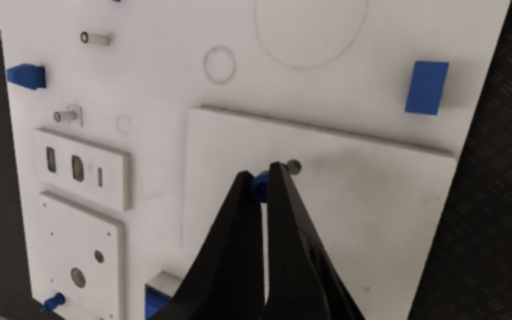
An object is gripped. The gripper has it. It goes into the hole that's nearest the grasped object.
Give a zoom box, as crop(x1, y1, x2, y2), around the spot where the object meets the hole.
crop(230, 110, 330, 210)
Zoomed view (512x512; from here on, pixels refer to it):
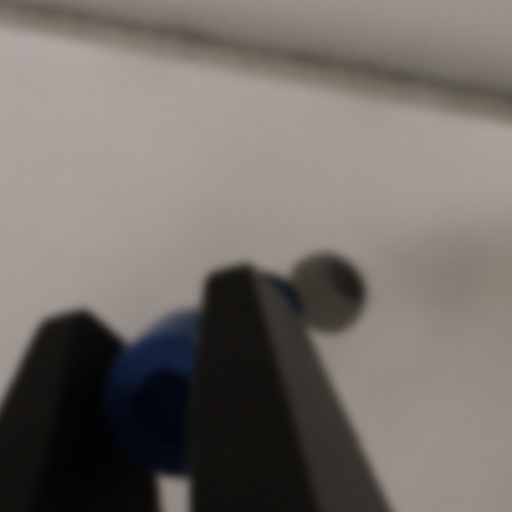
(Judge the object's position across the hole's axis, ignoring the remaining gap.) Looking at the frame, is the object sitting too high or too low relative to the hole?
Too high
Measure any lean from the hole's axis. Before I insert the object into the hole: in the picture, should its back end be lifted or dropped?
Lifted
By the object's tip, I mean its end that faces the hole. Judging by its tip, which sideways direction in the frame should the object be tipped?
Right
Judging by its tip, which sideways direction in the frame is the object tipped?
Left
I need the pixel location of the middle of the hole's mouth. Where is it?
(325, 293)
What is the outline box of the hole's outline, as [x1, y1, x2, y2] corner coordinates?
[286, 253, 364, 333]
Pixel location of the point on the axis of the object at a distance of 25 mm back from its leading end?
(183, 397)
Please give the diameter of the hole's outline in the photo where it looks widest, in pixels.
82 px
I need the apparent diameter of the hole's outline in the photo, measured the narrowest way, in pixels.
74 px
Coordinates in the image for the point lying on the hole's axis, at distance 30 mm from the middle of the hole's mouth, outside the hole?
(222, 368)
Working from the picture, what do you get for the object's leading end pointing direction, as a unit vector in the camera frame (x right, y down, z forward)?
[0.34, -0.27, 0.90]
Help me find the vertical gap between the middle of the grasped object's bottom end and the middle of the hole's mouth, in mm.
19.4 mm
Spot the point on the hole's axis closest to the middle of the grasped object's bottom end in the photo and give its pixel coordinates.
(262, 339)
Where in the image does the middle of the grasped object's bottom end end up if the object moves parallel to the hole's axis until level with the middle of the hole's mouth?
(325, 266)
